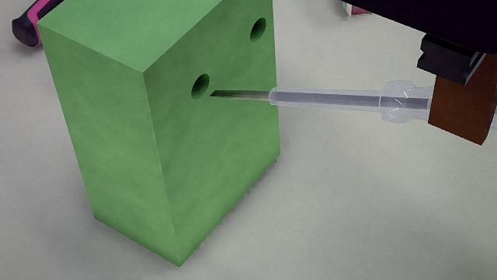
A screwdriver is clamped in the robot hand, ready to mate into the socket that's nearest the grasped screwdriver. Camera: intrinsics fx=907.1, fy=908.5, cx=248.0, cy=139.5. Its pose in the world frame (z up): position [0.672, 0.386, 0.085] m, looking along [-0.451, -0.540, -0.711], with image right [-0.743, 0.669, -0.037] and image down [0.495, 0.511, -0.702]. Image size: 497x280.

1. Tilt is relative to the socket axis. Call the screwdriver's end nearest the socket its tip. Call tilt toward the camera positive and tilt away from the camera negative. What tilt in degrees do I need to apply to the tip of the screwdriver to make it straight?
+14.8°

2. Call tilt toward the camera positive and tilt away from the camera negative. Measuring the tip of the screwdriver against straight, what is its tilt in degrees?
-14.8°

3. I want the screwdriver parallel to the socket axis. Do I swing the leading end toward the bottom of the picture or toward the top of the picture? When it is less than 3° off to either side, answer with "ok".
Up

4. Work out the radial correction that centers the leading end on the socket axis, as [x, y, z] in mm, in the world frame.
[-0.1, 0.0, 0.0]

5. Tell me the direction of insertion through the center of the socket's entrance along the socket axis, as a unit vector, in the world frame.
[0.22, -0.98, 0.00]

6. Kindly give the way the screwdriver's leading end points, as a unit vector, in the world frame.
[0.26, -0.89, -0.37]
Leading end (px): (212, 93)
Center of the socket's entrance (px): (200, 87)
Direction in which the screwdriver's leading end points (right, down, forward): [-0.78, -0.07, 0.63]
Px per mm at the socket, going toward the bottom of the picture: 3.3
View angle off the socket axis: 60.5°
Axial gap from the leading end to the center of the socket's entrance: 4.8 mm
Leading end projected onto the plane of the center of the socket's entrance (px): (200, 87)
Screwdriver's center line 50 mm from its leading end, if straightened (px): (358, 160)
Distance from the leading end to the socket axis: 0.1 mm
